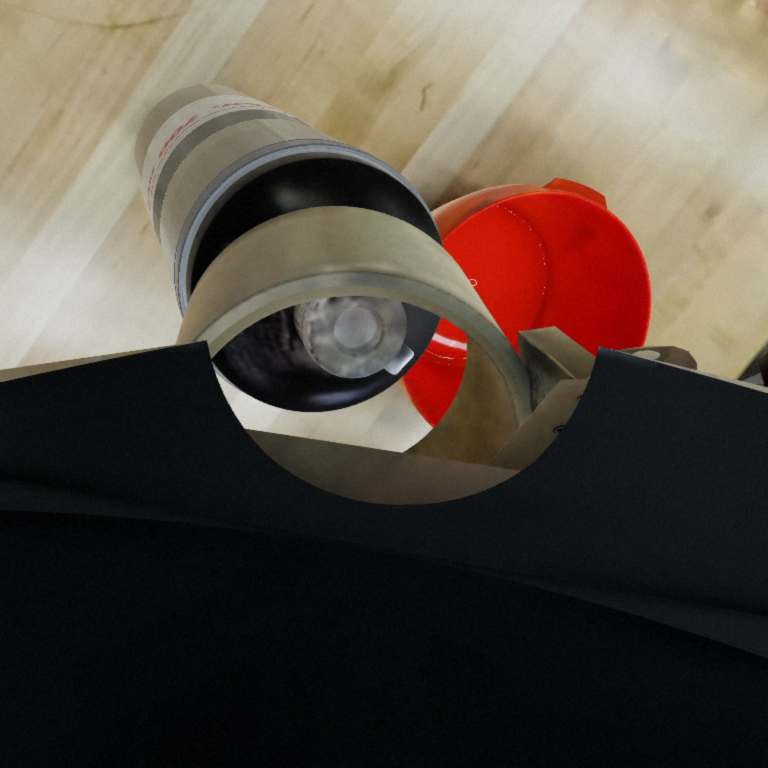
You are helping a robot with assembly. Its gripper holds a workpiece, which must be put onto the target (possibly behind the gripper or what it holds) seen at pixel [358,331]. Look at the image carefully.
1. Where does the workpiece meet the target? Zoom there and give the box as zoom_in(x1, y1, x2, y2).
zoom_in(120, 130, 570, 580)
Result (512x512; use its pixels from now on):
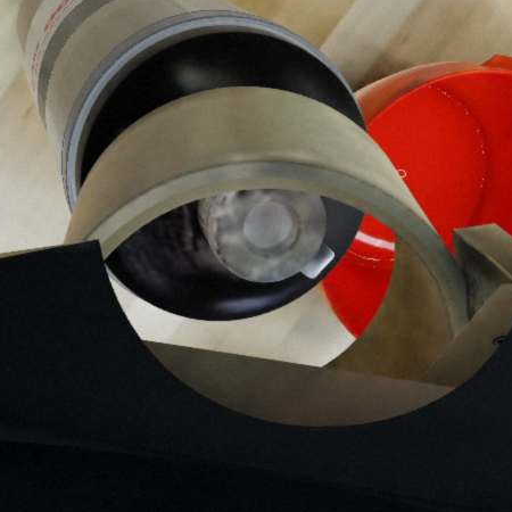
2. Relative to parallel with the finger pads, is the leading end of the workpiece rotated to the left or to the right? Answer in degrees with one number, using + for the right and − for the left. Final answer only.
-2
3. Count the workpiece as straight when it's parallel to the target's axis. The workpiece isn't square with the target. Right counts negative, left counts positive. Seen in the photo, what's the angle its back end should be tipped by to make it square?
-11°
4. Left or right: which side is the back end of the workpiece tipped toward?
Left
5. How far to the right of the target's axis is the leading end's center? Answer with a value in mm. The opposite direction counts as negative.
-8.3
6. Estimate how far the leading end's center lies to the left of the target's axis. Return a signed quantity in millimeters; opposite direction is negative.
8.3
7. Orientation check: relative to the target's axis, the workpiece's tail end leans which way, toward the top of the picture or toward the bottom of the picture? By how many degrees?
Down, 1°
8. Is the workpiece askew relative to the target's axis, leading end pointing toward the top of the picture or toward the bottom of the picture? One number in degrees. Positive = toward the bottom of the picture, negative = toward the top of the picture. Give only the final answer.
-1
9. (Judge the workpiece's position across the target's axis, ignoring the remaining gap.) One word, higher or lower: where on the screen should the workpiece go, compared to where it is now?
higher
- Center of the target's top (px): (271, 229)
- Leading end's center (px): (244, 256)
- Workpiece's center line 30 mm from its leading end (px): (256, 327)
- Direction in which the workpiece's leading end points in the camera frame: [-0.11, -0.40, 0.91]
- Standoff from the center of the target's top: 10.9 mm
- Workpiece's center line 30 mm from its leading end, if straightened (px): (291, 321)
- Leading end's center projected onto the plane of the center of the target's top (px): (231, 237)
